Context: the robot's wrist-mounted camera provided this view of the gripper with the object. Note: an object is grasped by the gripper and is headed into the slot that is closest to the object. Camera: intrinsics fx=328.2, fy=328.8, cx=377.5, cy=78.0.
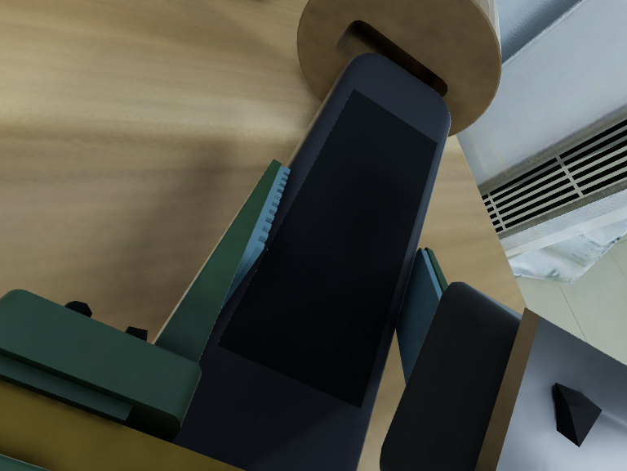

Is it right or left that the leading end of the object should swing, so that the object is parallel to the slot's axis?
left

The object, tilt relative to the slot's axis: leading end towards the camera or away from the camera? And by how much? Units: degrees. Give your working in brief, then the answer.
If it were straight, the object would be seen about 36° from end-on
It's seen about 52° from end-on
Its back end leans 52 - 36 = 16° away from the camera, so its leading end points towards the camera
Final answer: 16 degrees towards

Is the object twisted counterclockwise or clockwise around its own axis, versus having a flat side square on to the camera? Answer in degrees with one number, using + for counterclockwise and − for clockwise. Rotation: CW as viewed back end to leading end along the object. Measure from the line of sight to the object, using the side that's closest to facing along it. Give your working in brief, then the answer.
Across its leading end, its midline runs from (370, 58) to (434, 101)
Square to the camera, that would run from (366, 65) to (440, 96)
So it's rolled about 18° clockwise
Final answer: -18
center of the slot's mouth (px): (391, 68)
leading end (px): (403, 80)
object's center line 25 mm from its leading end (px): (387, 116)
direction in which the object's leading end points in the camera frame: [0.35, -0.72, 0.60]
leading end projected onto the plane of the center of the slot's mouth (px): (404, 76)
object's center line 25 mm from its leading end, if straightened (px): (392, 109)
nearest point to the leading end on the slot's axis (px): (389, 72)
